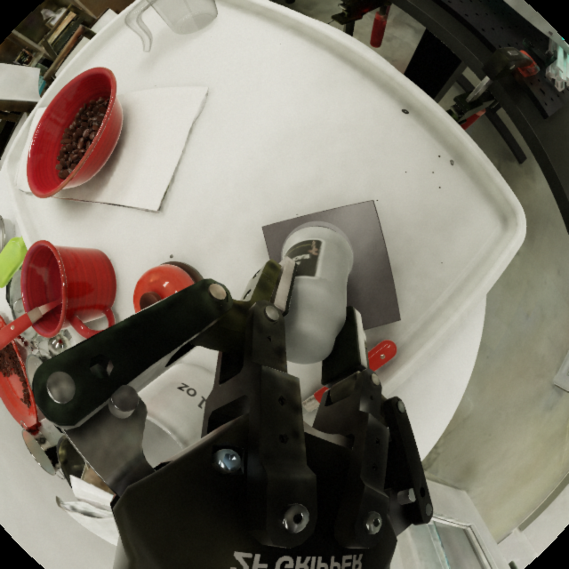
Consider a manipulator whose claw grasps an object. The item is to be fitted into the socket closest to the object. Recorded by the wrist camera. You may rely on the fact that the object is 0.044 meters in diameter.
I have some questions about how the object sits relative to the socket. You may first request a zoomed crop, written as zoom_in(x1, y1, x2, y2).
zoom_in(160, 60, 460, 360)
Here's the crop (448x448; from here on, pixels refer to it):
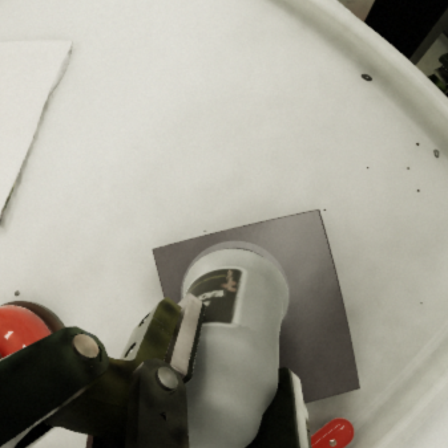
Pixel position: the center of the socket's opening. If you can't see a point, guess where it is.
(235, 295)
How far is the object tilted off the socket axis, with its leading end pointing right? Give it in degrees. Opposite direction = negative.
8
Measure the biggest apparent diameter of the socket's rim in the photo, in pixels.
95 px
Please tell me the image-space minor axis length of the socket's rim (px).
94 px
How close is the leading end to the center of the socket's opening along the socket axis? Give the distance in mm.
Can't tell exactly when looking along the axis: probably 10 to 30 mm. A side view would help.
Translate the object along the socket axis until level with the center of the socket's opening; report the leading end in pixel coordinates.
(234, 295)
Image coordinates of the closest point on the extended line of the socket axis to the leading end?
(237, 293)
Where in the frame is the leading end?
(235, 294)
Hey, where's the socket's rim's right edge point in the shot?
(282, 295)
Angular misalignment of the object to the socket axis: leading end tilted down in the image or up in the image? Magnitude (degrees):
up, 34°
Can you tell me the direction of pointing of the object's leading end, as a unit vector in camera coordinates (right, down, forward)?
[0.21, -0.63, 0.75]
